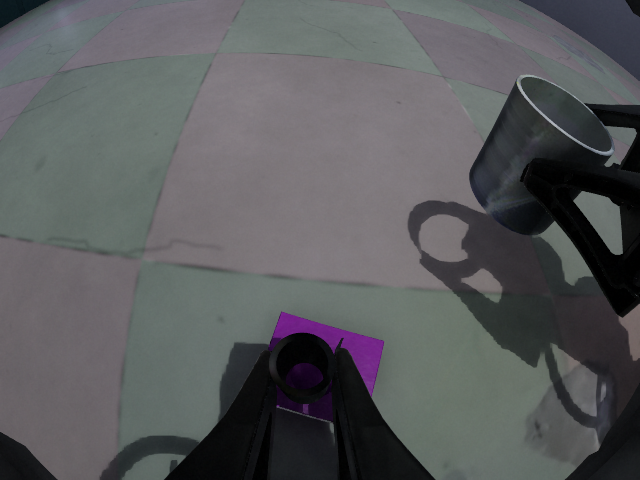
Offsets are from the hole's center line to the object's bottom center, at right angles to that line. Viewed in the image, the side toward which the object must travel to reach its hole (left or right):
Right

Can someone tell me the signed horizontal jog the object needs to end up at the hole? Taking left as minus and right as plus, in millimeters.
+5 mm

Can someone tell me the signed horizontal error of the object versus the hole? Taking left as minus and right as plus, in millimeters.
-5 mm

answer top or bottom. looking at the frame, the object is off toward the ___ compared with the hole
bottom

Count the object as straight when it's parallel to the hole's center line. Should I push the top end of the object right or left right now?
Right

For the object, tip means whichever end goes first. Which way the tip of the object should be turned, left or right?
It should be turned to the left.
